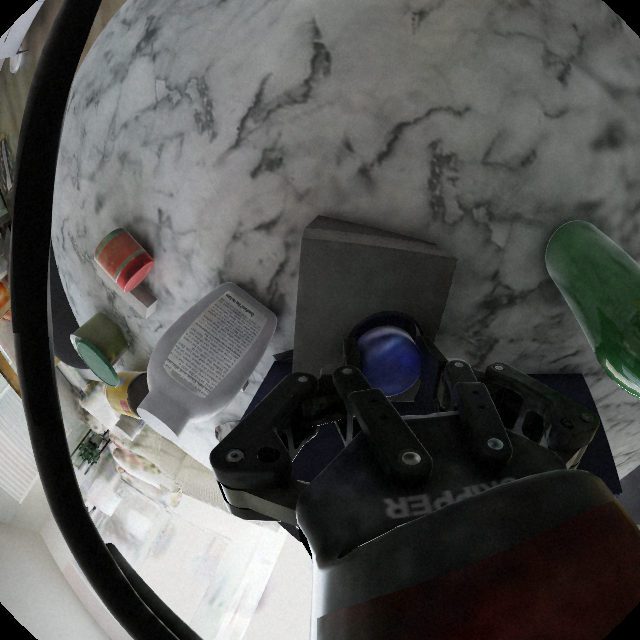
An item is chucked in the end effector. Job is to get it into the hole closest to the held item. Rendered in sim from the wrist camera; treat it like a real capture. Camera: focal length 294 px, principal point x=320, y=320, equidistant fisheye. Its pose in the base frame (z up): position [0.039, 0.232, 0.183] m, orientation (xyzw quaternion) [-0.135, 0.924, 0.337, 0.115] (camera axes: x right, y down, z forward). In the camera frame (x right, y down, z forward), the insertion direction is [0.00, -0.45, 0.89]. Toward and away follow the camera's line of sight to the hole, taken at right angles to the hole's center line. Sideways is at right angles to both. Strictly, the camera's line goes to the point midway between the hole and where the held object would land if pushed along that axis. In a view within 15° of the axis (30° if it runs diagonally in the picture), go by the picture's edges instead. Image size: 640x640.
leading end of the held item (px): x=383, y=355
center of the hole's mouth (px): x=385, y=347
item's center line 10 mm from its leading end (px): x=386, y=364
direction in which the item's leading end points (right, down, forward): [0.02, -0.37, 0.93]
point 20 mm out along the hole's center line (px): x=392, y=367
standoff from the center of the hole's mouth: 3.0 mm
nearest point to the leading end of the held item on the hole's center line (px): x=386, y=350
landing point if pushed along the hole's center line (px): x=382, y=352
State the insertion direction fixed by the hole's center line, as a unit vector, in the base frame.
[0.26, 0.25, -0.93]
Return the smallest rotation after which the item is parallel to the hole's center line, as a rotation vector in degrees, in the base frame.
[-4, -2, -2]
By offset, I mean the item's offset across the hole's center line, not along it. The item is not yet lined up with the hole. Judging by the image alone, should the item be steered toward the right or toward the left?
Toward the right
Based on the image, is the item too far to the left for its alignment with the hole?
Yes
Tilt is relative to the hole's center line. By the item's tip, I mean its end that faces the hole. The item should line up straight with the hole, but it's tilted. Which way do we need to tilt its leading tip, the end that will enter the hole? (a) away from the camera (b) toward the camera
b
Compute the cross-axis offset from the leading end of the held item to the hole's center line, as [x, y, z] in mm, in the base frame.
[-0.2, -3.8, -1.1]
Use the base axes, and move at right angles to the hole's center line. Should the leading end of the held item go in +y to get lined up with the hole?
no
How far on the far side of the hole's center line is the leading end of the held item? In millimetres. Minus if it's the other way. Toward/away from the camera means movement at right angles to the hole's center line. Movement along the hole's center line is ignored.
+3.1
